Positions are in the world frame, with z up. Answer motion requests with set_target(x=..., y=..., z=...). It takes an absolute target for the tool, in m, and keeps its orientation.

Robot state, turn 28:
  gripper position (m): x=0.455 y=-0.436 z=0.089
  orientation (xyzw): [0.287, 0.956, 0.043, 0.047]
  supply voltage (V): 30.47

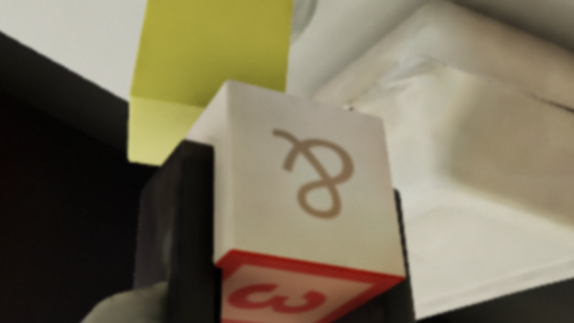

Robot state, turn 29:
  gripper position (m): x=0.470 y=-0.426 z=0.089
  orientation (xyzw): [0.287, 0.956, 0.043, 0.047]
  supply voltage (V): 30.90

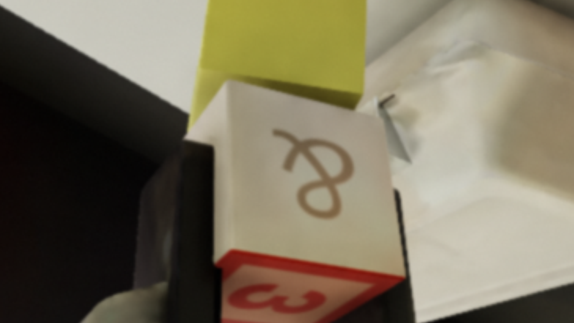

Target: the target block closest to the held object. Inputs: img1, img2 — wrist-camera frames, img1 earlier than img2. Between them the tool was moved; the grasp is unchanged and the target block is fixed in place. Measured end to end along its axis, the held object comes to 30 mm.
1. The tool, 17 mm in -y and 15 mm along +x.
set_target(x=0.485, y=-0.443, z=0.089)

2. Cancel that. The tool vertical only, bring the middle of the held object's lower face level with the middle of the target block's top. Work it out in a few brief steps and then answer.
Now at x=0.470 y=-0.426 z=0.089
Move by x=0.000 y=0.000 z=-0.004
x: 0.470 + 0.000 = 0.470
y: -0.426 + 0.000 = -0.426
z: 0.089 - 0.004 = 0.085
=> set_target(x=0.470, y=-0.426, z=0.085)

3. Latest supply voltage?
30.90 V

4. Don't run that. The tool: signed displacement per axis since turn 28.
x=0.015 y=0.010 z=0.000
